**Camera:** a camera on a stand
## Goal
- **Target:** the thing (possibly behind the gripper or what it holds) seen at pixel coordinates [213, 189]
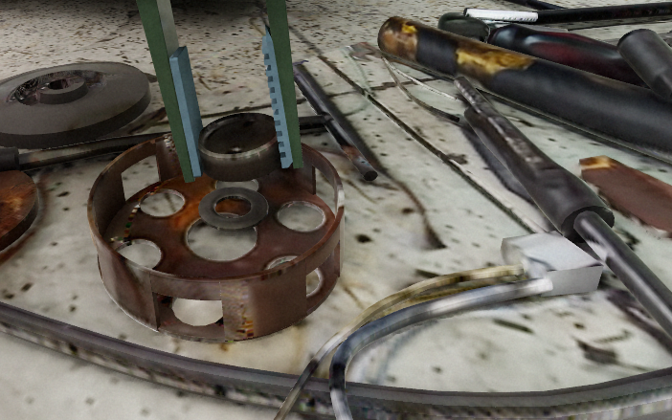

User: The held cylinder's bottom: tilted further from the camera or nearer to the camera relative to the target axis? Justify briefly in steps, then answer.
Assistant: If it were straight, the held cylinder would be seen about 58° from end-on
It's seen about 60° from end-on
Its top leans 60 - 58 = 2° further from the camera, so its bottom points nearer to the camera
Answer: nearer
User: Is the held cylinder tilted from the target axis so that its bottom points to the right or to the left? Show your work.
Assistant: Bottom at (243, 157)
10 mm back along its center line: (239, 135)
If it were straight, that would be at (242, 135)
The difference has a component of 3.5 px to the left
At about 2.68 px/mm, that's 3.5 / 2.68 = 1.3 mm
Its top leans asin(1.3 / 10) = 7° that way, so its bottom points to the right
Answer: right
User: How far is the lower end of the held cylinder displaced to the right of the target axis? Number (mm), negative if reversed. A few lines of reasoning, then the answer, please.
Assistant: Bottom at (243, 157), target at (213, 189)
Gap along the axis ≈ 12.3 mm
Pushed straight in, it lands at (245, 184)
Its miss has a component of 32.0 px to the right
Scale that way ≈ 2.58 px/mm
Offset = 32.0 / 2.58 = 12.4 mm
Answer: +12.4
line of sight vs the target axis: 55°
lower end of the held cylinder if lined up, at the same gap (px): (211, 162)
